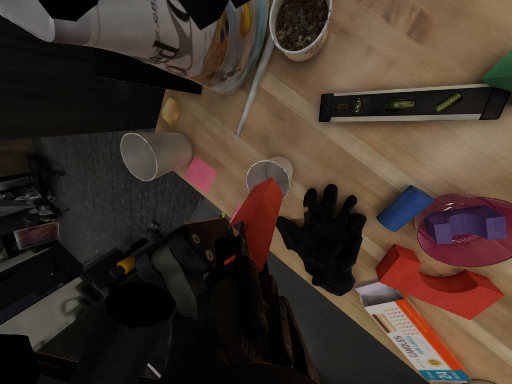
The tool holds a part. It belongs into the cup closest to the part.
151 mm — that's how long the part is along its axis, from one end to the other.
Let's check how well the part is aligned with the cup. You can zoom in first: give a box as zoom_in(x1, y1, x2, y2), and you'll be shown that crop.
zoom_in(220, 140, 340, 260)
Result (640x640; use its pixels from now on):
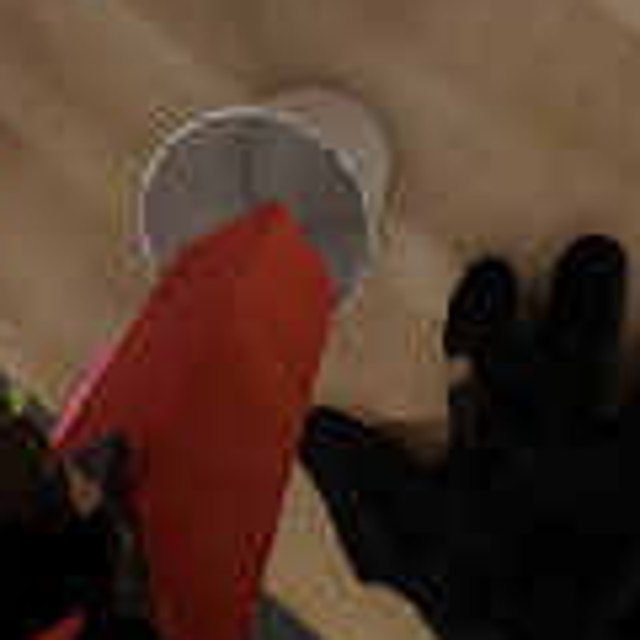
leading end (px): [259, 268]
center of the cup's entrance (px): [250, 230]
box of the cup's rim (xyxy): [144, 115, 367, 335]
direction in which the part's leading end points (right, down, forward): [0.25, -0.44, 0.86]
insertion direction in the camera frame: [0.36, -0.37, 0.86]
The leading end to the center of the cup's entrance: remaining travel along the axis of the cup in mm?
Can't tell exactly from this far: roughly 4 to 35 mm. A closer look would settle it.
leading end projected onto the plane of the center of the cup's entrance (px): [273, 251]
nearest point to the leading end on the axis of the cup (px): [235, 246]
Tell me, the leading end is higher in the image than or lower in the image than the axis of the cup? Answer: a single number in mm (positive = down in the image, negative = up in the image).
+6.0
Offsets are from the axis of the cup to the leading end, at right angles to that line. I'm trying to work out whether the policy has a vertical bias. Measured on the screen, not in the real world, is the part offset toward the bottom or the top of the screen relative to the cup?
Bottom
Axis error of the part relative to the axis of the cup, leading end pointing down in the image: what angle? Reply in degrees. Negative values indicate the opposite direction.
-4
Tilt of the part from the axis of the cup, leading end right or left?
left
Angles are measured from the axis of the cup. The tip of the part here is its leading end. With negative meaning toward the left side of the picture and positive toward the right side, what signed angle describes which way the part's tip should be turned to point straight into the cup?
+7°
